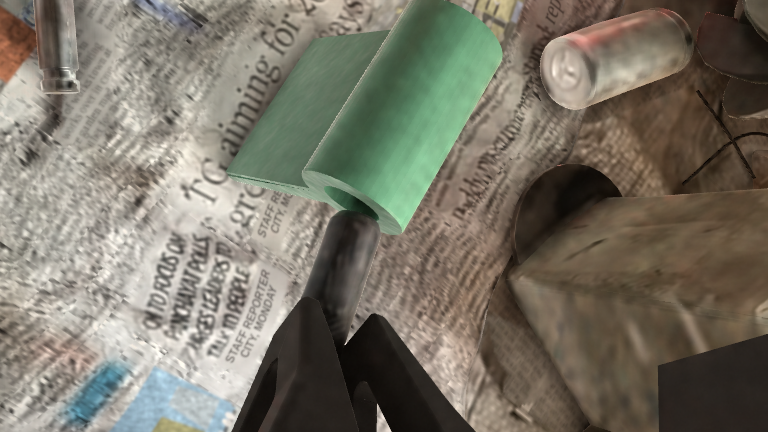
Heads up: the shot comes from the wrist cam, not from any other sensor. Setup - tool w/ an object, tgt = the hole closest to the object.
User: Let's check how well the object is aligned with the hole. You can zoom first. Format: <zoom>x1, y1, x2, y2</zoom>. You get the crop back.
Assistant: <zoom>280, 130, 440, 290</zoom>
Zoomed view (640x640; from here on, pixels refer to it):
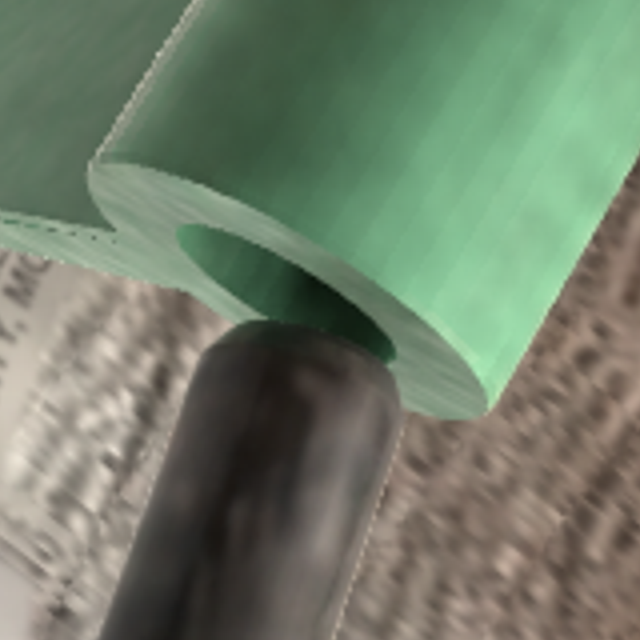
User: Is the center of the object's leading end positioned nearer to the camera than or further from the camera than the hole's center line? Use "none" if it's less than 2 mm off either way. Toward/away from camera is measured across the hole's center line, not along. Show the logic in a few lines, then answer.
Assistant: Leading end at (313, 356), hole at (285, 295)
Gap along the axis ≈ 3.5 mm
Pushed straight in, it lands at (343, 306)
Its miss has a component of 19.9 px nearer to the camera
Scale that way ≈ 4.08 px/mm
Offset = 19.9 / 4.08 = 4.9 mm
Answer: nearer
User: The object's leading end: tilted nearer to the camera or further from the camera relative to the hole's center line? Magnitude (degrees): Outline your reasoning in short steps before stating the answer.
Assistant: If it were straight, the object would be seen about 77° from end-on
It's seen about 70° from end-on
Its rear end leans 77 - 70 = 7° nearer to the camera, so its leading end points further from the camera
Answer: further, 7°
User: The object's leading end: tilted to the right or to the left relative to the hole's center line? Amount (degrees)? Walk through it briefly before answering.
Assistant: Leading end at (313, 356)
10 mm back along its center line: (260, 510)
If it were straight, that would be at (227, 501)
The difference has a component of 32.5 px to the right
At about 17.3 px/mm, that's 32.5 / 17.3 = 1.9 mm
Its rear end leans asin(1.9 / 10) = 11° that way, so its leading end points to the left
Answer: left, 11°
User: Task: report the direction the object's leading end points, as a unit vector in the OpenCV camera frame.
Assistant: [0.30, -0.88, 0.36]
